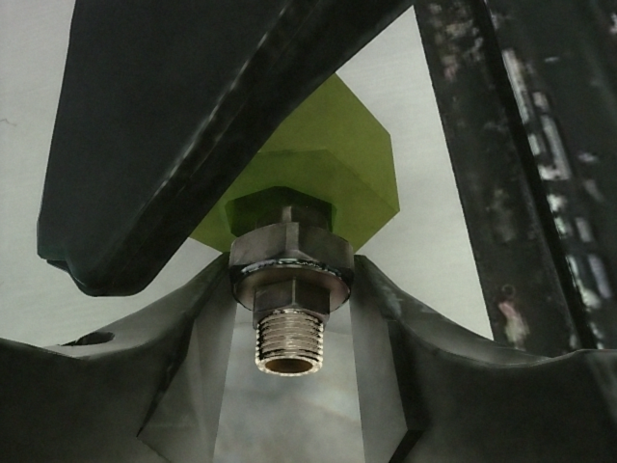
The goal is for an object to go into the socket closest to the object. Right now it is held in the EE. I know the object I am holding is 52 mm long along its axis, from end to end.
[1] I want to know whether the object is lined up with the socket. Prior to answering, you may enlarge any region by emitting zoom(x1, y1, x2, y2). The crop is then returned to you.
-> zoom(140, 90, 470, 420)
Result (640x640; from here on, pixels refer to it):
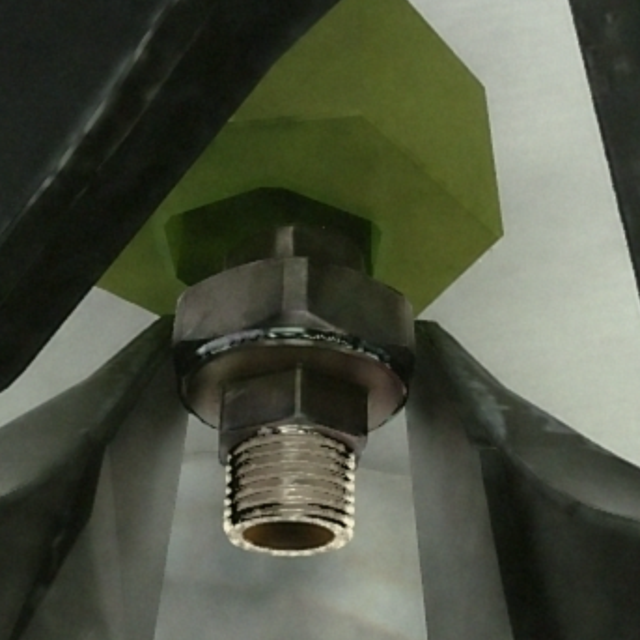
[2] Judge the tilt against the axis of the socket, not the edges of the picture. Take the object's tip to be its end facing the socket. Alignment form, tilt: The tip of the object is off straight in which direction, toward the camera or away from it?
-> The tip is off straight by 6° away from the camera.
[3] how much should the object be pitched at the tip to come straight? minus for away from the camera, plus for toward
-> +6°
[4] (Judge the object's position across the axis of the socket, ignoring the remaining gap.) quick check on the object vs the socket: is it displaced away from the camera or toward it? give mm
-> toward the camera, 5.3 mm
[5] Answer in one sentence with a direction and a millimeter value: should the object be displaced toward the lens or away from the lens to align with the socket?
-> It should be displaced 5.3 mm away from the lens.
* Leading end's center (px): (297, 264)
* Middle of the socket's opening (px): (274, 255)
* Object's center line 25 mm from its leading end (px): (293, 381)
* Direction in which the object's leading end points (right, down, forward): [0.00, -0.80, 0.60]
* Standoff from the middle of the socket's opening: 5.0 mm
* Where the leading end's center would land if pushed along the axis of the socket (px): (297, 242)
